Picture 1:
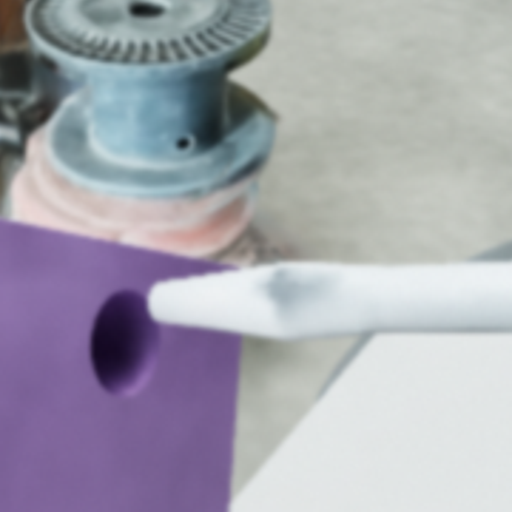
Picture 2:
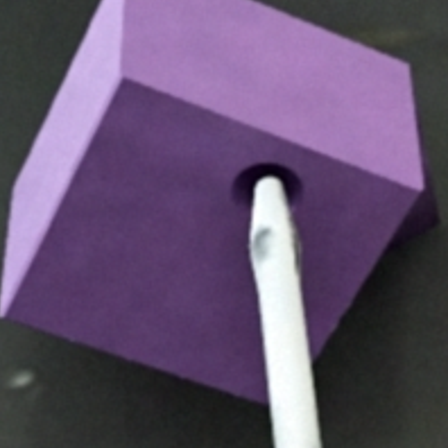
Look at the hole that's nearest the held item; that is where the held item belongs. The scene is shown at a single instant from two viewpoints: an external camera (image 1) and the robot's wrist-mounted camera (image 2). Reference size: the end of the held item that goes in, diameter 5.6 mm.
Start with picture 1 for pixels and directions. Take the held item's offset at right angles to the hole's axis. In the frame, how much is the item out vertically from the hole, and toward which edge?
3.3 mm, toward the top edge

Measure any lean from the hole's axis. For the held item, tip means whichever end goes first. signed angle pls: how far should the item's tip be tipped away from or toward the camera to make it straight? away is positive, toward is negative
+1.8°

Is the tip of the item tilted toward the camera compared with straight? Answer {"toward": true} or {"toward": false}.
{"toward": true}

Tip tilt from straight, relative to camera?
1.8° toward the camera.

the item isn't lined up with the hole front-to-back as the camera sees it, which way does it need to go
back, away from the camera

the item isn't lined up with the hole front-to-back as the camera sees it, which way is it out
forward, toward the camera

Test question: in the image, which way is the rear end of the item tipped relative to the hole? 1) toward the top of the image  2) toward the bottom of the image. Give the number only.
1

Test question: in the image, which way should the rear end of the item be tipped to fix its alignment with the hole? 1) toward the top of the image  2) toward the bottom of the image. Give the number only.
2
